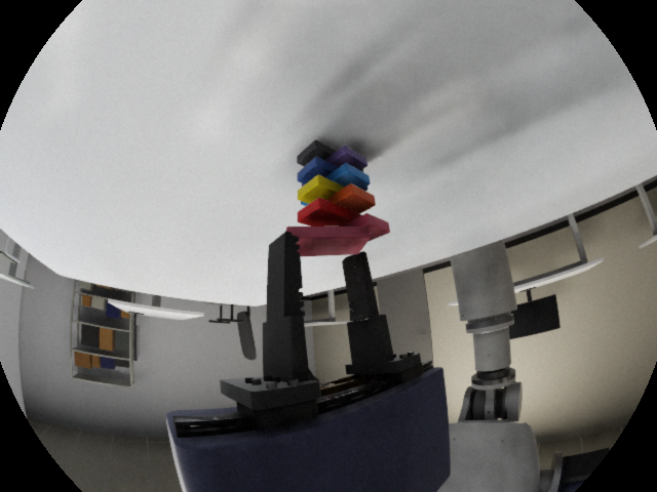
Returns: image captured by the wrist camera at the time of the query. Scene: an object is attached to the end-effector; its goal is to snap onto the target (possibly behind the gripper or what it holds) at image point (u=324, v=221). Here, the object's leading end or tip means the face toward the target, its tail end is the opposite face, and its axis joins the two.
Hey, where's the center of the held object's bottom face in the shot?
(325, 236)

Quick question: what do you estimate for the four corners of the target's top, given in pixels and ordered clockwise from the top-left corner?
(295, 222), (319, 207), (352, 220), (327, 232)

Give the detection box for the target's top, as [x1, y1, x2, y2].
[295, 207, 352, 232]

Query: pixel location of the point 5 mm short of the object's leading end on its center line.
(326, 244)

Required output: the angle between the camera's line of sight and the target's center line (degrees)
63.8 degrees

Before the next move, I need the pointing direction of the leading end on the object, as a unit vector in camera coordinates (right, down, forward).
[-0.18, -0.86, 0.47]

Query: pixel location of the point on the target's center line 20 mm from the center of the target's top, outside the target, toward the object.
(326, 256)

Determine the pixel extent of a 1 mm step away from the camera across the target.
0.8

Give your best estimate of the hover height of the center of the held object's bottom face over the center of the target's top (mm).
9.0 mm

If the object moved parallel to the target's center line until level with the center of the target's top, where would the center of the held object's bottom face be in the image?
(324, 220)

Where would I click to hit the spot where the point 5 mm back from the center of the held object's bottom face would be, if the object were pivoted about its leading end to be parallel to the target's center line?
(325, 245)

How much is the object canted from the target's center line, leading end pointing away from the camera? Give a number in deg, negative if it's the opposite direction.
+8.4

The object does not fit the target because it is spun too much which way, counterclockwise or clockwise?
counterclockwise

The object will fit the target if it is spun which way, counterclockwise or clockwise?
clockwise

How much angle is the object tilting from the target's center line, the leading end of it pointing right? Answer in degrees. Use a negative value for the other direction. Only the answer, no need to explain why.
-7.2

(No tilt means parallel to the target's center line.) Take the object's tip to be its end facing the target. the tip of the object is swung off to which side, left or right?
left

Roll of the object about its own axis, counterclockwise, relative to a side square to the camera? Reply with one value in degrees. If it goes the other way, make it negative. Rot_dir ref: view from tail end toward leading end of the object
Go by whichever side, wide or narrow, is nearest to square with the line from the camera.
-20.3

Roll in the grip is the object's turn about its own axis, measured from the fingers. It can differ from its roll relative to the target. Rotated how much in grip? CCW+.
+25.0°

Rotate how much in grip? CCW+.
-25.0°
